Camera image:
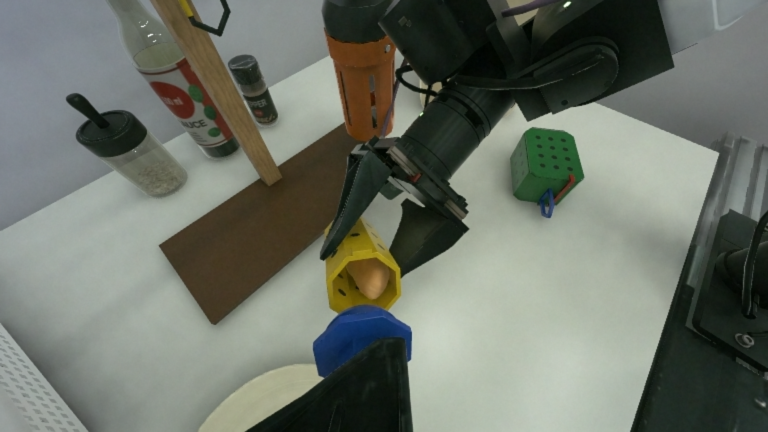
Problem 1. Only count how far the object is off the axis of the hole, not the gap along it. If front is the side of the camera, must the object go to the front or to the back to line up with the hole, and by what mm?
To the front, 5.7 mm.
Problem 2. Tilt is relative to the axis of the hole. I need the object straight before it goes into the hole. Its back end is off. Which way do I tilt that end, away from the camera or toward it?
Toward the camera.
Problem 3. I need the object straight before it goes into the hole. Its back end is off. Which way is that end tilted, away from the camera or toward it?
Away from the camera.
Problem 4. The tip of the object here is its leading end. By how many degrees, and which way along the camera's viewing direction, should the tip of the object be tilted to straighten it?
10° away from the camera
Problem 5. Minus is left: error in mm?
-7.5 mm
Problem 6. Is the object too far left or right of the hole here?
left
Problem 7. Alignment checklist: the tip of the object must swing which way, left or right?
left
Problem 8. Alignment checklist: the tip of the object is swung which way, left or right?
right
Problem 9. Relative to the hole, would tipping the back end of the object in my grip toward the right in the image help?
Yes
